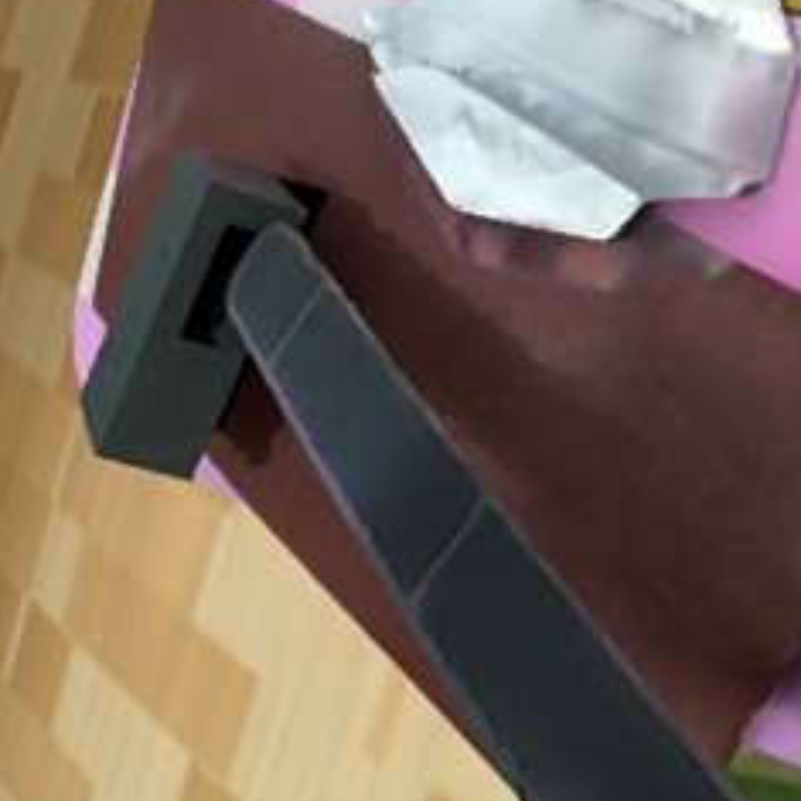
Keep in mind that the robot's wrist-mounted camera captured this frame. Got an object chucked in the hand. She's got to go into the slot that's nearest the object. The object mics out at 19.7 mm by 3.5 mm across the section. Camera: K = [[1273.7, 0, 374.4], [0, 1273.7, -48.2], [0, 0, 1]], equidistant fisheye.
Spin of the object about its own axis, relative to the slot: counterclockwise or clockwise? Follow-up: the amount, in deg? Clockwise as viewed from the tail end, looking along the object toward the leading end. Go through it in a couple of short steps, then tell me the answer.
Across its leading end, its midline runs from [234, 280] to [271, 227]
Matched to the slot, that would run from [239, 282] to [266, 225]
So it's rolled about 10° clockwise
=> 10° clockwise
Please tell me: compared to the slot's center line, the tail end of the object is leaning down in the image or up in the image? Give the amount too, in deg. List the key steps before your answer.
Leading end at [253, 254]
50 mm back along its center line: [336, 383]
If it were straight, that would be at [330, 360]
The difference has a component of 24.4 px down in the image
At about 5.68 px/mm, that's 24.4 / 5.68 = 4.3 mm
Its tail end leans asin(4.3 / 50) = 5° that way, so its leading end points up in the image
=> 5° down
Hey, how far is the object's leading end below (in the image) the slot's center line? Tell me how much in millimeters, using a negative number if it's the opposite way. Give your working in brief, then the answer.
Leading end at [253, 254], slot at [223, 287]
Gap along the axis ≈ 0.9 mm
Pushed straight in, it lands at [251, 252]
Its miss has a component of 31.9 px up in the image
Scale that way ≈ 4.83 px/mm
Offset = 31.9 / 4.83 = 6.6 mm
=> -6.6
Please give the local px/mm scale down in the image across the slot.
4.8
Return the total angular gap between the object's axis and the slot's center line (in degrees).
5
